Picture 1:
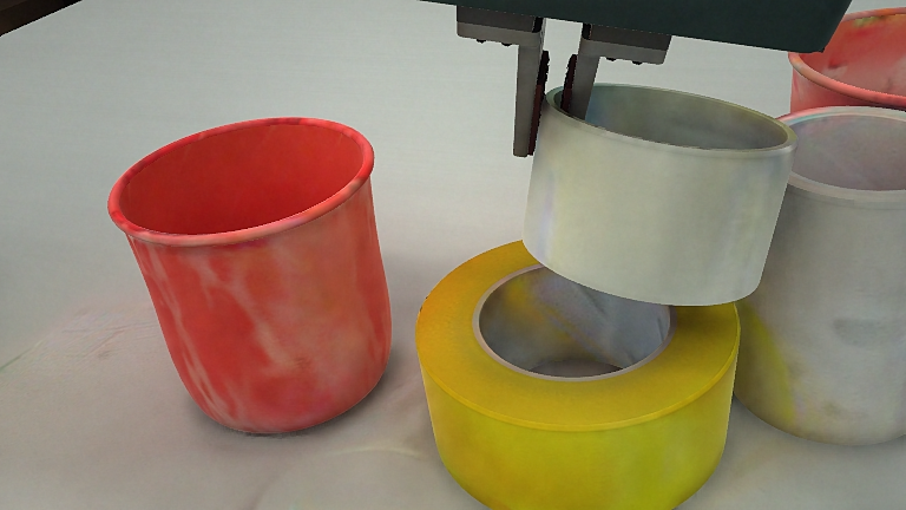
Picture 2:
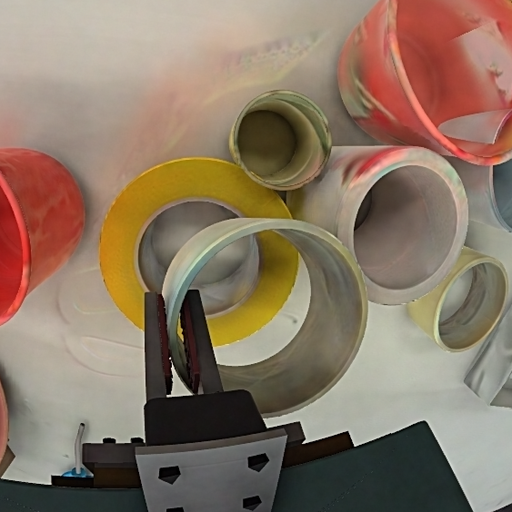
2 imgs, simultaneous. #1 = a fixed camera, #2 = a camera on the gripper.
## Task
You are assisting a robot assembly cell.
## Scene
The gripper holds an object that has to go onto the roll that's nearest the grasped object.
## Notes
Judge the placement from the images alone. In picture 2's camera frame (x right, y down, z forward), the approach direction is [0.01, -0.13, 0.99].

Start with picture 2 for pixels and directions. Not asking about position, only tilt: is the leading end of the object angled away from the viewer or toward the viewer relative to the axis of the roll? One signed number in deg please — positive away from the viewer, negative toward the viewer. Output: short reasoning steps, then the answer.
Leading end at (243, 298)
50 mm back along its center line: (275, 325)
If it were straight, that would be at (253, 346)
The difference has a component of 17.1 px toward the viewer
At about 1.98 px/mm, that's 17.1 / 1.98 = 8.6 mm
Its tail end leans asin(8.6 / 50) = 10° that way, so its leading end points away from the viewer
Answer: +10
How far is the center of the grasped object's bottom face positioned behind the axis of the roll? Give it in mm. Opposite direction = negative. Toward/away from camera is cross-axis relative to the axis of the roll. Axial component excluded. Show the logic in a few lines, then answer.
Picture 2: leading end at (243, 298), roll at (198, 261)
Picture 1: leading end at (638, 250), roll at (573, 314)
Let g be the gap along the axis, d the offset away from picture 2's camera, and s the offset to the right in picture 2
s ≈ 26.3 mm
In picture 2 it looks 17.8 mm out along the axis: 0.32 g + 0.93 d - 0.17 s = 17.8
In picture 1 it looks 23.9 mm out along the axis: 0.8 g - 0.6 d - 0.02 s = 23.9
Solving: g = 38.5 mm, d = 10.7 mm
Answer: +10.7
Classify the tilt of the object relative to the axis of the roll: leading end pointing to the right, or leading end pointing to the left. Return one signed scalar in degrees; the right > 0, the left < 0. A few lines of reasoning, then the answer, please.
Leading end at (243, 298)
50 mm back along its center line: (275, 325)
If it were straight, that would be at (253, 346)
The difference has a component of 22.3 px to the right
At about 2.35 px/mm, that's 22.3 / 2.35 = 9.5 mm
Its tail end leans asin(9.5 / 50) = 11° that way, so its leading end points to the left
Answer: -11
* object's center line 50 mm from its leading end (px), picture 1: (665, 124)
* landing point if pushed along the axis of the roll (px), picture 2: (238, 275)
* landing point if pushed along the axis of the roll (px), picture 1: (637, 330)
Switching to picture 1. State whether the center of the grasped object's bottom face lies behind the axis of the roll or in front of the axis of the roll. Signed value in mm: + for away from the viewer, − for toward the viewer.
-10.5
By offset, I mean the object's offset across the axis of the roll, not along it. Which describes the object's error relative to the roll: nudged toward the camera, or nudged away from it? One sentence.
It's nudged toward the camera.
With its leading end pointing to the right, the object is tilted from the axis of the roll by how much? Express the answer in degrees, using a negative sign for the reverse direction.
-11
